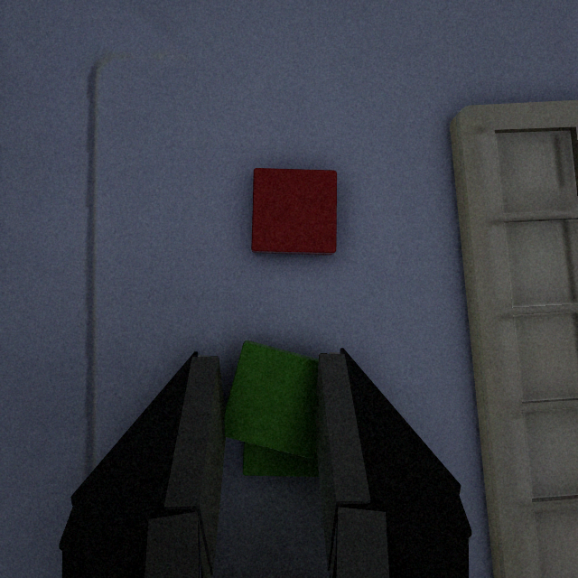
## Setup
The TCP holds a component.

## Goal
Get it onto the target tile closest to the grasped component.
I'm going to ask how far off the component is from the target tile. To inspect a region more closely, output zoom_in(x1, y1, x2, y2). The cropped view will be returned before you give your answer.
zoom_in(100, 240, 410, 550)
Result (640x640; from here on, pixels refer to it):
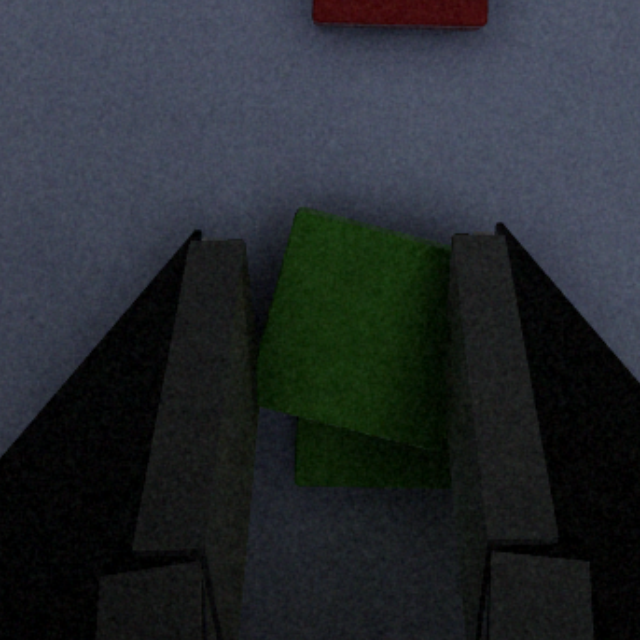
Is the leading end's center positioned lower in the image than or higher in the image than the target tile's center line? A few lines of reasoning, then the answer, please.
Leading end at (370, 325), target tile at (387, 396)
Gap along the axis ≈ 16.5 mm
Pushed straight on, it lands at (366, 306)
Its miss has a component of 89.5 px toward the top of the picture
Scale that way ≈ 7.1 px/mm
Offset = 89.5 / 7.1 = 12.6 mm
Answer: higher
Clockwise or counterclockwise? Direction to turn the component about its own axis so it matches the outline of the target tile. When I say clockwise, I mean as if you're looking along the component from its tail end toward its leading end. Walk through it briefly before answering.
Across its leading end, its midline runs from (271, 299) to (467, 351)
Matched to the target tile, that would run from (268, 322) to (471, 328)
So it's rolled about 13° clockwise
Answer: counterclockwise
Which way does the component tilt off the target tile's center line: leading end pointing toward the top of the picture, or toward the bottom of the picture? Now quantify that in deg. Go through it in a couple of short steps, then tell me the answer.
Leading end at (370, 325)
10 mm back along its center line: (370, 358)
If it were straight, that would be at (372, 339)
The difference has a component of 18.9 px toward the bottom of the picture
At about 8.74 px/mm, that's 18.9 / 8.74 = 2.2 mm
Its tail end leans asin(2.2 / 10) = 13° that way, so its leading end points toward the top of the picture
Answer: 13° up
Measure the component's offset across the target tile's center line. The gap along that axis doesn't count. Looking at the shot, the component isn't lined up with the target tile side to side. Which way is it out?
Left
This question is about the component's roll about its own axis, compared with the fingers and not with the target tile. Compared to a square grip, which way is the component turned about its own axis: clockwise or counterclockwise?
clockwise
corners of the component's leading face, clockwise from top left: (297, 204), (496, 257), (439, 442), (245, 393)
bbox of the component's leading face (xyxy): [245, 204, 496, 442]
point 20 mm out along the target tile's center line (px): (394, 434)
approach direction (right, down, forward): [-0.05, 0.07, 1.00]
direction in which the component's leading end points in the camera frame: [-0.02, -0.15, 0.99]
